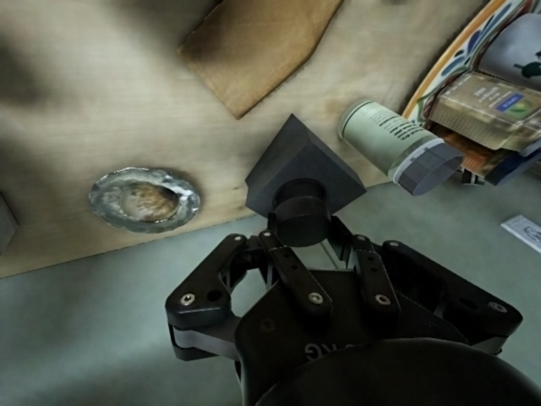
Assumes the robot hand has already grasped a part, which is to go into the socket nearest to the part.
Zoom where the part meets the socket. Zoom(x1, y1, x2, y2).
zoom(240, 150, 360, 270)
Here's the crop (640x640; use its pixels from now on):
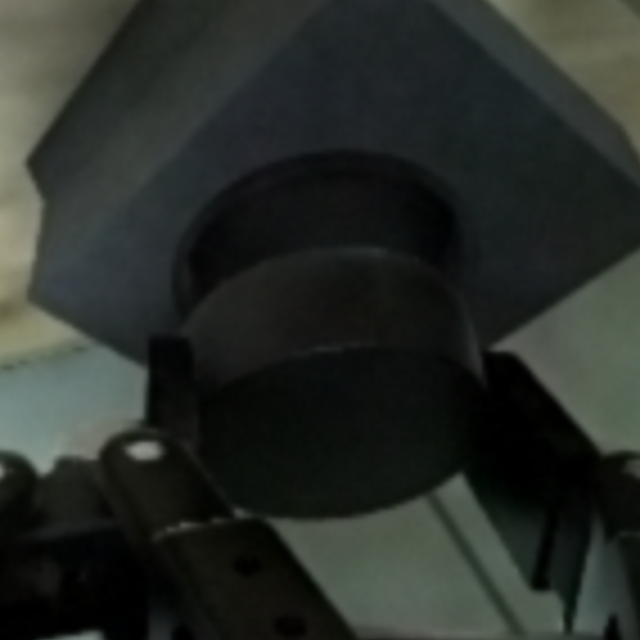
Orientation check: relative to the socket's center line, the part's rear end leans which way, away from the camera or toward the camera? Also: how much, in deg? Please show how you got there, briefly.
If it were straight, the part would be seen about 46° from end-on
It's seen about 51° from end-on
Its rear end leans 51 - 46 = 5° away from the camera, so its leading end points toward the camera
=> 5 degrees away
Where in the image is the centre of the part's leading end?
[320, 347]
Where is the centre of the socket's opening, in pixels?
[323, 277]
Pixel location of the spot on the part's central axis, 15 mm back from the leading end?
[332, 419]
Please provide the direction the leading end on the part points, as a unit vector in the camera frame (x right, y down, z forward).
[-0.03, -0.73, 0.68]
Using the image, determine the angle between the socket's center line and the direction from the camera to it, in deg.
42
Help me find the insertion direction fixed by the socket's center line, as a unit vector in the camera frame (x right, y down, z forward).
[0.02, -0.67, 0.74]
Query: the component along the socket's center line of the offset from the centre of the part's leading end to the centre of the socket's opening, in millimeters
18.3
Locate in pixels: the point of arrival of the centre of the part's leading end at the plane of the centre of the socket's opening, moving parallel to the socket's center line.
[310, 276]
